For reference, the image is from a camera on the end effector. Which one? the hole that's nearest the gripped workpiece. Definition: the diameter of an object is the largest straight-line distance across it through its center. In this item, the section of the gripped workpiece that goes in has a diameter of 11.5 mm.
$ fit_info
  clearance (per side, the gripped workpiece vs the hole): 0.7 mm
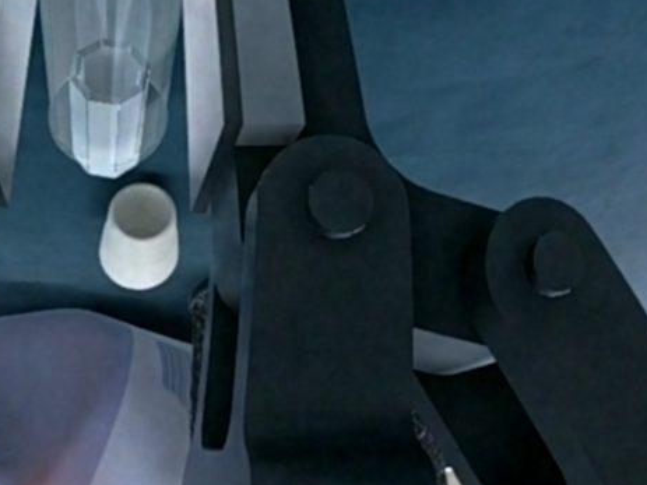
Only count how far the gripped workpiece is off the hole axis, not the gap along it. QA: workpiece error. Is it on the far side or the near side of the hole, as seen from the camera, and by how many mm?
Near side, 1.8 mm
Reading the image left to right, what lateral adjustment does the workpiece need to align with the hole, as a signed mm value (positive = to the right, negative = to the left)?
+7.2 mm
